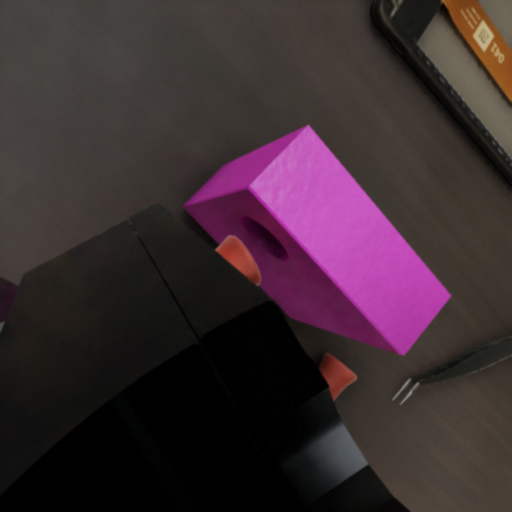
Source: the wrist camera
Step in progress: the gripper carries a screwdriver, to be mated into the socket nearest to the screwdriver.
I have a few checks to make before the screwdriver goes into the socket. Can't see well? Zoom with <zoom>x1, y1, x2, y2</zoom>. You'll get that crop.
<zoom>210, 190, 330, 310</zoom>
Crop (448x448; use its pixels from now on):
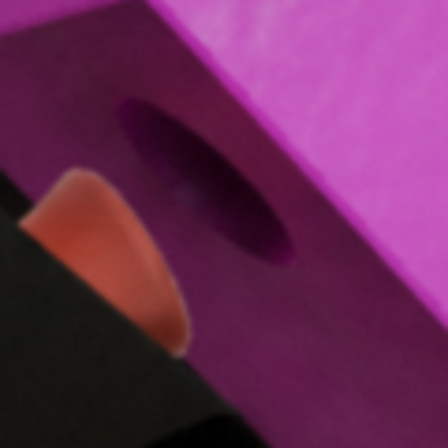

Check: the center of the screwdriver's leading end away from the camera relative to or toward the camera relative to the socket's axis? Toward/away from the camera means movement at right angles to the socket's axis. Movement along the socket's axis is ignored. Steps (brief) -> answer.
Leading end at x=135, y=257, socket at x=203, y=182
Gap along the axis ≈ 7.1 mm
Pushed straight in, it lands at x=196, y=191
Its miss has a component of 11.6 px away from the camera
Scale that way ≈ 3.37 px/mm
Offset = 11.6 / 3.37 = 3.4 mm
Answer: away

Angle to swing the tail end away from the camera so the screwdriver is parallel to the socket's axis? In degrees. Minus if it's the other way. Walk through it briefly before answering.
If it were straight, the screwdriver would be seen about 78° from end-on
It's seen about 77° from end-on
Its tail end leans 78 - 77 = 1° toward the camera, so its leading end points away from the camera
Answer: 1

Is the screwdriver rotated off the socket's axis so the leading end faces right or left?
right
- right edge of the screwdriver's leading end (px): x=192, y=349
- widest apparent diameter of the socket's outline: 239 px
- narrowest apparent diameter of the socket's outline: 62 px
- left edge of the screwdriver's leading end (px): x=78, y=166
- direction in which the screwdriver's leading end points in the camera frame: [0.83, -0.50, 0.24]
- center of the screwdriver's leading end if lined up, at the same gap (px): x=141, y=250
